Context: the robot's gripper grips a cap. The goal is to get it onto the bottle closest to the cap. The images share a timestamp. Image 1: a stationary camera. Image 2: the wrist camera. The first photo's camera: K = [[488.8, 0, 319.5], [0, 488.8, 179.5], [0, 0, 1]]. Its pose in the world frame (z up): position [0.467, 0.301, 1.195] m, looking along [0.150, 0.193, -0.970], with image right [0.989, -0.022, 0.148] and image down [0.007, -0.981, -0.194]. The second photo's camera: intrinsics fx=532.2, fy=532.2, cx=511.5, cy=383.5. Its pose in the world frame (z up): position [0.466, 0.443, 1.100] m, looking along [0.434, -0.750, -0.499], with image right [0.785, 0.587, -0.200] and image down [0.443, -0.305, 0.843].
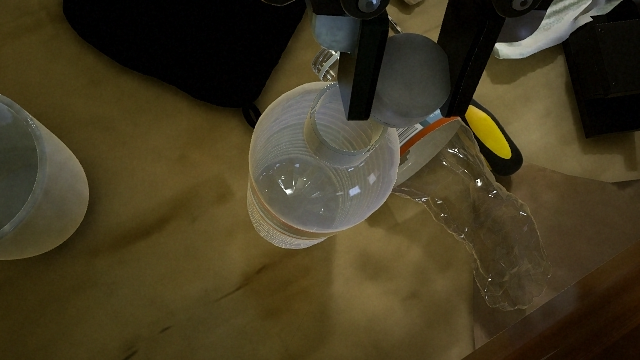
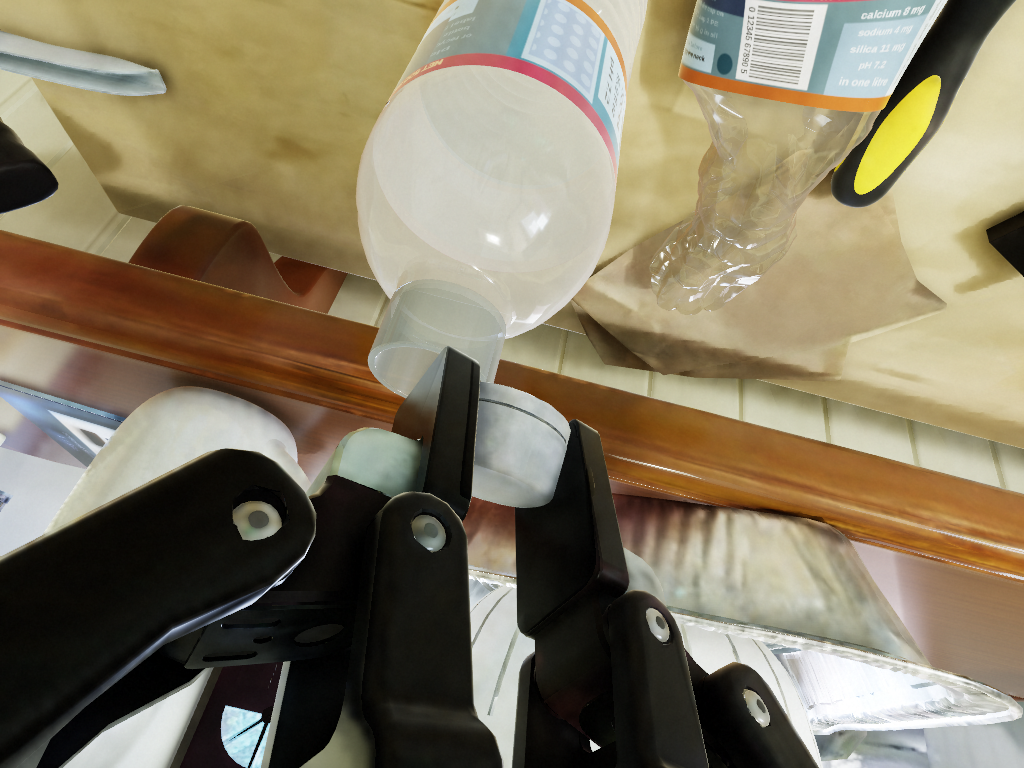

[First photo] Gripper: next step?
Swing the cap's rear end 5° up in the image, pivoting on its leading end. Shift the cap 14.6 mm left and 9.0 mm down in the image. Then slide it straight on.

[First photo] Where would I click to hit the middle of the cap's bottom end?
[397, 88]

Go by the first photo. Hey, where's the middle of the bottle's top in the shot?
[350, 117]

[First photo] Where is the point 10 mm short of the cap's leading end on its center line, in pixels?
[406, 79]

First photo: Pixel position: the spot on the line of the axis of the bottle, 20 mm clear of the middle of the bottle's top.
[365, 94]

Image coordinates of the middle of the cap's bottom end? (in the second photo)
[506, 414]

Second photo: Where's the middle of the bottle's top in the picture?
[428, 380]

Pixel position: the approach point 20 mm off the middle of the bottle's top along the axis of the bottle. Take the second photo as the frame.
[399, 469]

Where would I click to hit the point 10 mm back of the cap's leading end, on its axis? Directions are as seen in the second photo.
[492, 459]

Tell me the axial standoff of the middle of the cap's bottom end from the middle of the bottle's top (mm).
3.5

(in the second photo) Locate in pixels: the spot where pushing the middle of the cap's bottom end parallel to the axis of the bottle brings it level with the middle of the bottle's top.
[510, 399]

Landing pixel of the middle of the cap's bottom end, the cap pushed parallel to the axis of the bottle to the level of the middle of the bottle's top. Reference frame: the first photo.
[393, 92]

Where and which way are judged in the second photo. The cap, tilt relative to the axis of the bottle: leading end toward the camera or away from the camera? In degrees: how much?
4° toward

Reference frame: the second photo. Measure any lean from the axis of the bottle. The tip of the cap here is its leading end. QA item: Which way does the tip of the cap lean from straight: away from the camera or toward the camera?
The tip leans 4° toward the camera.
